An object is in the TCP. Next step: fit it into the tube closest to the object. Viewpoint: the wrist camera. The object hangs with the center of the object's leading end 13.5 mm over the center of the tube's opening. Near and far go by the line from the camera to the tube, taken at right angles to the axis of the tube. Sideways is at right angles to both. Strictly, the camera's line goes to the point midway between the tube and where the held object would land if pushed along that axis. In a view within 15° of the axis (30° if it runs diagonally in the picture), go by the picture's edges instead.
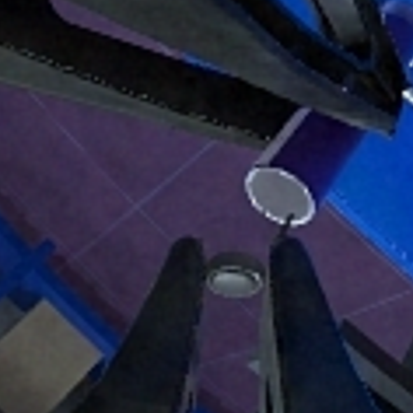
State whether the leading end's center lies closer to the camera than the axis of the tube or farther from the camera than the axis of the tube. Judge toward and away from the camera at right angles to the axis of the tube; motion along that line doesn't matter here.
Farther
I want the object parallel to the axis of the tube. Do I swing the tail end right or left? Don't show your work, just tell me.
Left
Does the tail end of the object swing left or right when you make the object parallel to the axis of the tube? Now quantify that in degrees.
Left, 26°
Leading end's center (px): (235, 267)
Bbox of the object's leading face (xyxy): [206, 250, 264, 283]
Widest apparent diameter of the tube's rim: 67 px
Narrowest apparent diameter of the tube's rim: 41 px
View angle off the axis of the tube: 52°
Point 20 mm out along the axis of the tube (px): (212, 281)
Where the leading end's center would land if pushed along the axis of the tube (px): (277, 211)
